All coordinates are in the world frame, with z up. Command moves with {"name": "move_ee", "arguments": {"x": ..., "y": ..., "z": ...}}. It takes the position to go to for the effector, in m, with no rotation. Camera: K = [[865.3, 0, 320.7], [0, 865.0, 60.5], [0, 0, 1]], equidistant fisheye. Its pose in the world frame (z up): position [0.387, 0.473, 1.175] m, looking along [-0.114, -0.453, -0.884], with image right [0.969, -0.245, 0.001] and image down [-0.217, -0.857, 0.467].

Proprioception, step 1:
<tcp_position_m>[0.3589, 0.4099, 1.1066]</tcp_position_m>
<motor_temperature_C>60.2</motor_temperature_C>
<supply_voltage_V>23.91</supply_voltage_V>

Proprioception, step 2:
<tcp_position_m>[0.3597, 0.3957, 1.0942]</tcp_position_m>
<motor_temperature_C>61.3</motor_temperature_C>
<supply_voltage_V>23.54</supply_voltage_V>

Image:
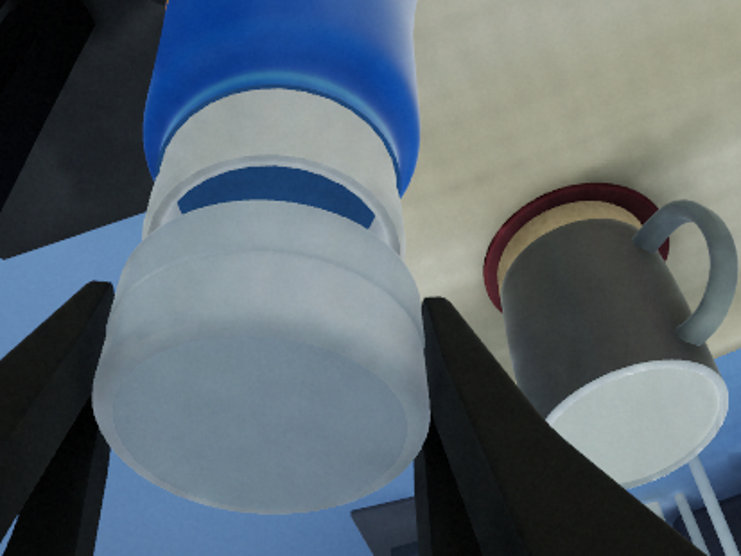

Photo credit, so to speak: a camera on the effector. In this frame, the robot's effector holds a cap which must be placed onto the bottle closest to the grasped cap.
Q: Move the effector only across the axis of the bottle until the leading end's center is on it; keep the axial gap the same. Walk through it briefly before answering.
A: Now at [0.3597, 0.3957, 1.0942]
Move by [0.0026, 0.0074, 0.0000]
x: 0.3597 + 0.0026 = 0.3623
y: 0.3957 + 0.0074 = 0.4031
z: 1.0942 + 0.0000 = 1.0942
So: {"name": "move_ee", "arguments": {"x": 0.3623, "y": 0.4031, "z": 1.0942}}
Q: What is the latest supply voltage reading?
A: 23.54 V
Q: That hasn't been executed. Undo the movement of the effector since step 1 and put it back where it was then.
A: {"name": "move_ee", "arguments": {"x": 0.3589, "y": 0.4099, "z": 1.1066}}
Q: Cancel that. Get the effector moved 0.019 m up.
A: {"name": "move_ee", "arguments": {"x": 0.3597, "y": 0.3957, "z": 1.1132}}
